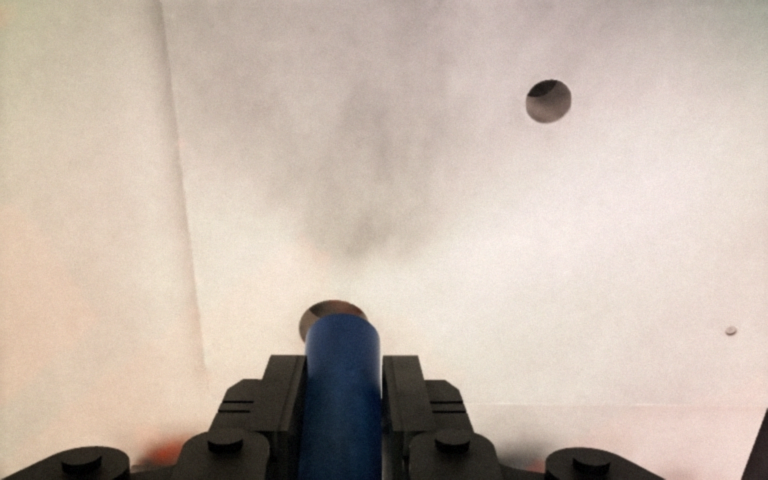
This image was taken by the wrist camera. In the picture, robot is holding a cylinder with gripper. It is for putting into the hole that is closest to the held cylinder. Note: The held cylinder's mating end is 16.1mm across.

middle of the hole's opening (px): (334, 329)
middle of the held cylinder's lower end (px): (343, 340)
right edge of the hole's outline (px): (370, 330)
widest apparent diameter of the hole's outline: 70 px
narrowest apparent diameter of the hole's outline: 55 px
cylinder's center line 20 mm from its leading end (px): (340, 410)
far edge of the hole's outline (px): (333, 356)
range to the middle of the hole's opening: 19.5 cm
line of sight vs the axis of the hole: 38°
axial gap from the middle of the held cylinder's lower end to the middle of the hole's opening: 17 mm
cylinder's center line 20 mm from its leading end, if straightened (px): (340, 406)
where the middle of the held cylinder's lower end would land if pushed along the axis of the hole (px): (345, 293)
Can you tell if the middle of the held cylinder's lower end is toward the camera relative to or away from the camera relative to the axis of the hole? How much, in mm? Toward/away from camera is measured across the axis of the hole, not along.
11 mm toward
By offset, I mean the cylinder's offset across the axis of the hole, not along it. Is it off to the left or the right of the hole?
right
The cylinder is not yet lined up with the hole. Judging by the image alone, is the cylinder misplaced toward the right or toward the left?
Toward the right
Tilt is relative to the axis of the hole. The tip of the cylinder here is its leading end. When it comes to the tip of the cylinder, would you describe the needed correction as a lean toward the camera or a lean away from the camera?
Away
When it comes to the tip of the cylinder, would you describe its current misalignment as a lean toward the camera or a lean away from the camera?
Toward
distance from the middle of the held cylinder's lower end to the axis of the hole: 11 mm
